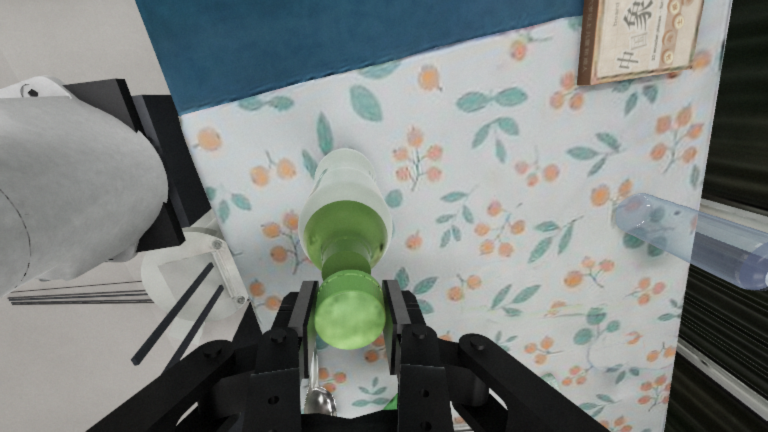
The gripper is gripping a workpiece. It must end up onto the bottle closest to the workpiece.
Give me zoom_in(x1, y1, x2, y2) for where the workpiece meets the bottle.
zoom_in(290, 230, 410, 350)
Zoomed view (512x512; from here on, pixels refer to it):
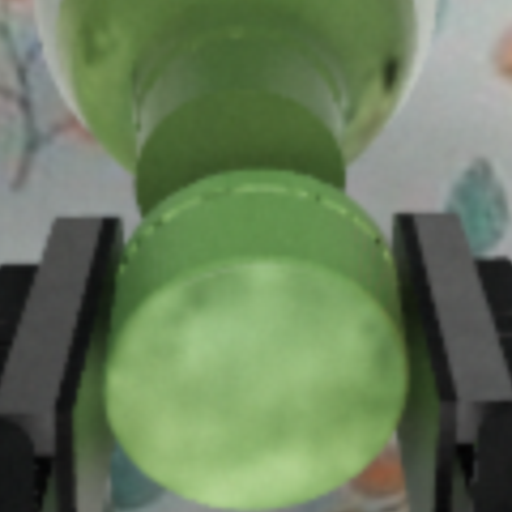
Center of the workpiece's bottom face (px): [257, 292]
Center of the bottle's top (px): [240, 183]
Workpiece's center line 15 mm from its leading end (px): [257, 381]
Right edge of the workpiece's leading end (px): [397, 286]
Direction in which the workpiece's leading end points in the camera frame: [-0.10, -0.34, 0.93]
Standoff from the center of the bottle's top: 19.4 mm
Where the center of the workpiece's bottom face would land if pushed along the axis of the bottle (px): [254, 199]
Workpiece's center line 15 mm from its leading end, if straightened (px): [259, 381]
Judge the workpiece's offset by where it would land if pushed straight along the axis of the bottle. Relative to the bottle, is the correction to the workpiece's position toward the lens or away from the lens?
Toward the lens
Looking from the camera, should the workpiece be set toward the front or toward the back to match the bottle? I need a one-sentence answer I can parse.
It should be set toward the front.
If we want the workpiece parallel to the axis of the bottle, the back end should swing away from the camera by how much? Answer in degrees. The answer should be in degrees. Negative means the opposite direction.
0
